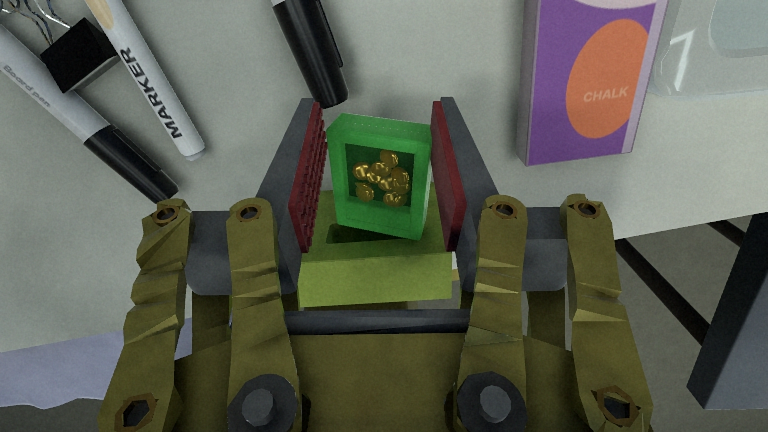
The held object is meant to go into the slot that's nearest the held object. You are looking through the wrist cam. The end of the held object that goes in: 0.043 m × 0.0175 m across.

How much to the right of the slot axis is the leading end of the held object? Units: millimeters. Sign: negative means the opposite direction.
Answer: +6.8
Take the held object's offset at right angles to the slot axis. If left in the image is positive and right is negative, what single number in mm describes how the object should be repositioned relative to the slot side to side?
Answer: +6.8 mm
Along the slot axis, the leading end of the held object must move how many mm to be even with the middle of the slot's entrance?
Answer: 4.3 mm
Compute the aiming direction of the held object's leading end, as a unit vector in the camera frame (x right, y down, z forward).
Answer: [0.00, 0.74, 0.68]
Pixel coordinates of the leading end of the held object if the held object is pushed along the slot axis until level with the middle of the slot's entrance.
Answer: (382, 229)
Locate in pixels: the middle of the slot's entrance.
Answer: (369, 230)
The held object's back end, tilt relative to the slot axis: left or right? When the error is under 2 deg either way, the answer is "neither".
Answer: right
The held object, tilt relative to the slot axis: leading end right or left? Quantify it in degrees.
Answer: left, 4 deg
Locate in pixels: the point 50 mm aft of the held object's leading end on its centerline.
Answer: (381, 134)
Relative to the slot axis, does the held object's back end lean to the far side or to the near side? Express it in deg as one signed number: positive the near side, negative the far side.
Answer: +10
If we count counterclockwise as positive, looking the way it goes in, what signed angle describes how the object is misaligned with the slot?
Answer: -16°
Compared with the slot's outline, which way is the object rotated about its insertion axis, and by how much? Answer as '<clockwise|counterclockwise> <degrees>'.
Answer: clockwise 16
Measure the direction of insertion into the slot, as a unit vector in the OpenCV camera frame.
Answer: [0.09, 0.84, 0.54]
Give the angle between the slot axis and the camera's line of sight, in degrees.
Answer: 55 deg
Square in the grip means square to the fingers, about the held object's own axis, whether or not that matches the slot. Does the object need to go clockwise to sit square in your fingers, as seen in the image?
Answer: No
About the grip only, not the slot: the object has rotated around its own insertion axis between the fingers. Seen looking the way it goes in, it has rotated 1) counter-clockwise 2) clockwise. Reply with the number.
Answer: 2
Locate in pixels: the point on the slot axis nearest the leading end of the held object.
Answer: (368, 223)
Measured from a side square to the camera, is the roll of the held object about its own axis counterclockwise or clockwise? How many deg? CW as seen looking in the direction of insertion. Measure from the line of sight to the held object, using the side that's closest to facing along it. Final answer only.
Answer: clockwise, 16 deg
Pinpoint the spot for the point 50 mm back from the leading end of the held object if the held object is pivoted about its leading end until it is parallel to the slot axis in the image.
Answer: (370, 126)
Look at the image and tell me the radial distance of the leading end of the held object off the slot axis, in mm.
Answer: 6.8 mm
